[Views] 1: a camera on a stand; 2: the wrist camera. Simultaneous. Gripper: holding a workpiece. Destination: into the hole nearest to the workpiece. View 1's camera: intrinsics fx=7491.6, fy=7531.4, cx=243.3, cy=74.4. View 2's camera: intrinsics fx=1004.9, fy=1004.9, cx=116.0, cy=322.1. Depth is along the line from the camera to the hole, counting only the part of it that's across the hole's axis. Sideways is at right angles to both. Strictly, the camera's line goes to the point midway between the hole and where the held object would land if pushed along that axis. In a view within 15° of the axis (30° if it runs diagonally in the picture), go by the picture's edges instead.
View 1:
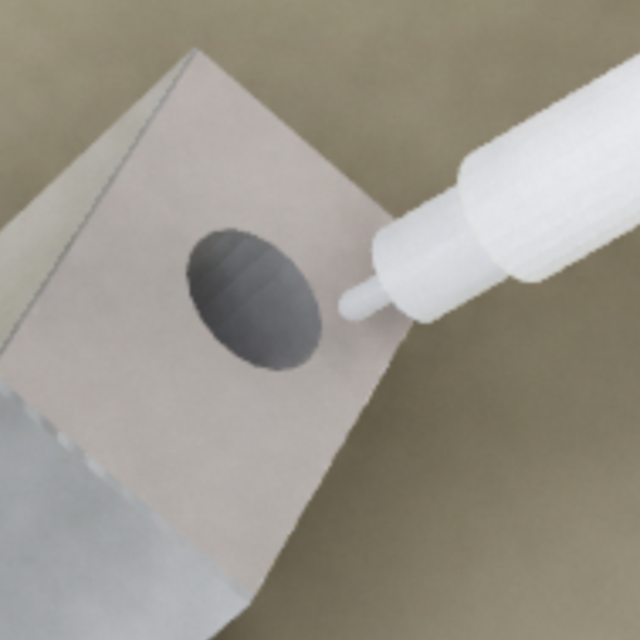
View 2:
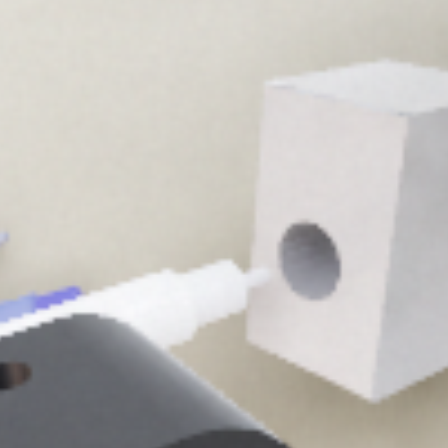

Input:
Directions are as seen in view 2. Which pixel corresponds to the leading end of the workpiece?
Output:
(269, 273)
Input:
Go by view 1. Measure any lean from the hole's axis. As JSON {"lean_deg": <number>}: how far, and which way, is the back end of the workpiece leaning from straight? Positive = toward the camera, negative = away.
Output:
{"lean_deg": -10.0}
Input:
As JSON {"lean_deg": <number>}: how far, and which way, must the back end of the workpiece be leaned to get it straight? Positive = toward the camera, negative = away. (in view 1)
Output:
{"lean_deg": 10.0}
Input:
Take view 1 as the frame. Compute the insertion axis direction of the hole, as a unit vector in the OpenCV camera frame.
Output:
[-0.55, 0.52, 0.65]
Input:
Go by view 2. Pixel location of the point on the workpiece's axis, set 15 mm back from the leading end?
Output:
(192, 299)
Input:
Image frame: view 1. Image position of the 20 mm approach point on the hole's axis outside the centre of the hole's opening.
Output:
(392, 175)
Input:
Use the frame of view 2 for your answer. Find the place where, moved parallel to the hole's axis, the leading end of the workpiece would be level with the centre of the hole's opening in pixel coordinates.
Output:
(277, 270)
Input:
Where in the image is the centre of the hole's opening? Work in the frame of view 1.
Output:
(254, 299)
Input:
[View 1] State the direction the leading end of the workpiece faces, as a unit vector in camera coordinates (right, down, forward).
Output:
[-0.74, 0.45, 0.51]
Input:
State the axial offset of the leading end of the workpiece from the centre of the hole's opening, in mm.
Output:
2.0
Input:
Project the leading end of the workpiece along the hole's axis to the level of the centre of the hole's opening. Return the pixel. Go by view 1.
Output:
(328, 324)
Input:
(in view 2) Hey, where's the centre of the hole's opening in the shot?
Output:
(308, 261)
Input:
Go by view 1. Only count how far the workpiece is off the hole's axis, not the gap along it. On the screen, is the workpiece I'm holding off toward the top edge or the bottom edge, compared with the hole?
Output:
bottom
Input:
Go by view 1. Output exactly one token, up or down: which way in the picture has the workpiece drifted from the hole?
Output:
down
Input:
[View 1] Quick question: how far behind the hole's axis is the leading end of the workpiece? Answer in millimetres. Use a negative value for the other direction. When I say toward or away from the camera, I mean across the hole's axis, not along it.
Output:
4.9
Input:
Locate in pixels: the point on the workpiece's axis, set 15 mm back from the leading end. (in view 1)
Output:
(478, 233)
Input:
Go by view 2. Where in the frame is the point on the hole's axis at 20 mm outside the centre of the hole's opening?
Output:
(219, 291)
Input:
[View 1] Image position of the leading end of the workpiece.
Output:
(342, 312)
